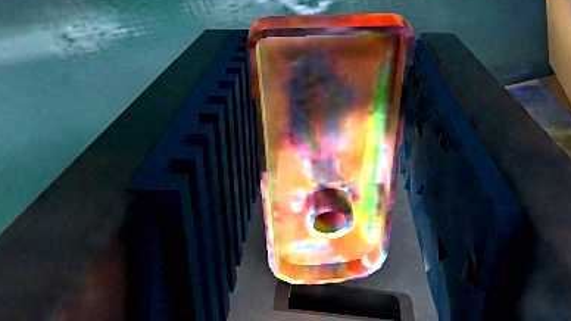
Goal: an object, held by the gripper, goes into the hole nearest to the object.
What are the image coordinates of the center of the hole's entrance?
(345, 301)
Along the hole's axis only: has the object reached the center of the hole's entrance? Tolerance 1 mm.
no
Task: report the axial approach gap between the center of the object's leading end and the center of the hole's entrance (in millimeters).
5.5
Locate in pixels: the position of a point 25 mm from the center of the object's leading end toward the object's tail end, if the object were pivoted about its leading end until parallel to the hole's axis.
(351, 196)
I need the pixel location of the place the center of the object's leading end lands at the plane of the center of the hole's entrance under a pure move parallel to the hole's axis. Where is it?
(323, 285)
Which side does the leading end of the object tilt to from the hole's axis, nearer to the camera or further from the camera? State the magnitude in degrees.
3° further
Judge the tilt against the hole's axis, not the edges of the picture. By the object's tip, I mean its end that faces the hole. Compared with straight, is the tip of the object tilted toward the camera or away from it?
The tip is tilted 3° away from the camera.
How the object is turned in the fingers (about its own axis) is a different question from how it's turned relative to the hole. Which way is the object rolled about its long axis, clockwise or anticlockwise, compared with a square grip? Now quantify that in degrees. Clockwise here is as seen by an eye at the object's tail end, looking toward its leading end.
5° anticlockwise
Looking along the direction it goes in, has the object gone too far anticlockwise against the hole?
Yes
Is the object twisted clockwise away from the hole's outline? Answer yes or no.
No
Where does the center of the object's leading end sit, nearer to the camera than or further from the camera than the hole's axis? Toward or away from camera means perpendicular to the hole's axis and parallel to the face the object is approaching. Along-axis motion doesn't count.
further
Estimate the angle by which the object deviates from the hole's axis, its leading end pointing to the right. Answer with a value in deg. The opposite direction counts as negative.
9
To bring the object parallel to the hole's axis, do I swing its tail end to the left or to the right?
right
